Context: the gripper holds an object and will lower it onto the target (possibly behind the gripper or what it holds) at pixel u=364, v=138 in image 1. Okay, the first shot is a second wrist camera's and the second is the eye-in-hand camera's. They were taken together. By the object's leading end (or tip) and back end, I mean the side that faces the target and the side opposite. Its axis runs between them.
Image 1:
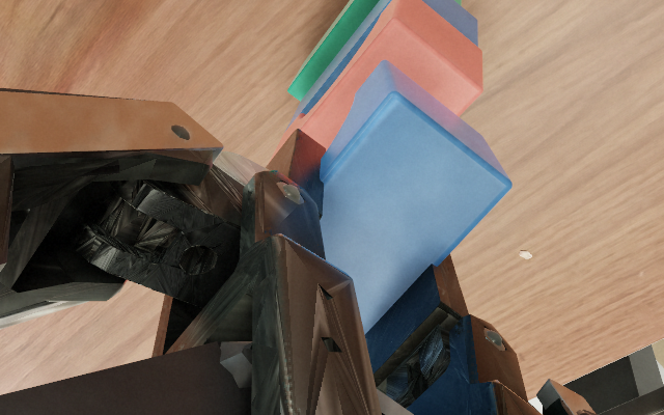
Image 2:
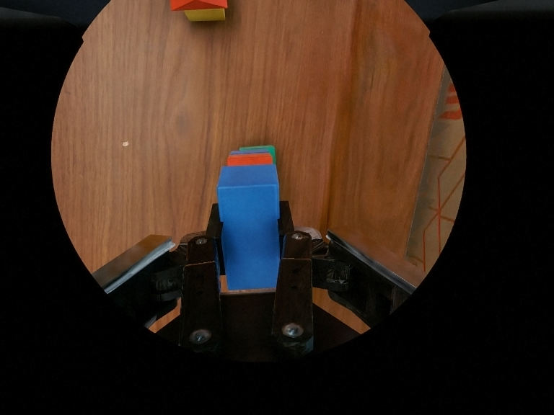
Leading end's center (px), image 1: (348, 199)
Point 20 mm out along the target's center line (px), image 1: (353, 175)
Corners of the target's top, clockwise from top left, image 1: (393, 15), (486, 91), (340, 239), (257, 179)
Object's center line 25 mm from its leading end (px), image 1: (349, 248)
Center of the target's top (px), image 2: (252, 203)
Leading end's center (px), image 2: (252, 214)
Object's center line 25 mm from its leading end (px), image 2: (251, 237)
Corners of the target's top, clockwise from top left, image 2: (226, 158), (272, 155), (277, 245), (233, 249)
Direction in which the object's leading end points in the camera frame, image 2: [-0.06, -0.44, 0.90]
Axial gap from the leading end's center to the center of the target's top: 30 mm
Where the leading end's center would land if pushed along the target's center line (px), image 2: (251, 203)
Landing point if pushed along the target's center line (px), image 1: (365, 140)

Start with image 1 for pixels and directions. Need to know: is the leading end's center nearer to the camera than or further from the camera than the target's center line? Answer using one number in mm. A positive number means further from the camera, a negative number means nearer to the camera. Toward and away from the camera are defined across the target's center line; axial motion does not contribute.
0

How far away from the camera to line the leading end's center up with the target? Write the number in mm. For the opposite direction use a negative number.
0

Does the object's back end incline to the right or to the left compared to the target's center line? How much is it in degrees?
Right, 6 degrees

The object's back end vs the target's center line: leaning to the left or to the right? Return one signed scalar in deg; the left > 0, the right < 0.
-6

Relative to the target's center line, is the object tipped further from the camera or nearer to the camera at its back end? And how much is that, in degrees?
Nearer, 11 degrees

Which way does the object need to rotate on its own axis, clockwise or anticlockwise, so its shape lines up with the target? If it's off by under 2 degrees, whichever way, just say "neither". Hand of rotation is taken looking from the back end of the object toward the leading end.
neither

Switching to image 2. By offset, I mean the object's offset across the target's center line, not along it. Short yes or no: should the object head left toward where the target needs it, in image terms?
No

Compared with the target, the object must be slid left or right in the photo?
Right
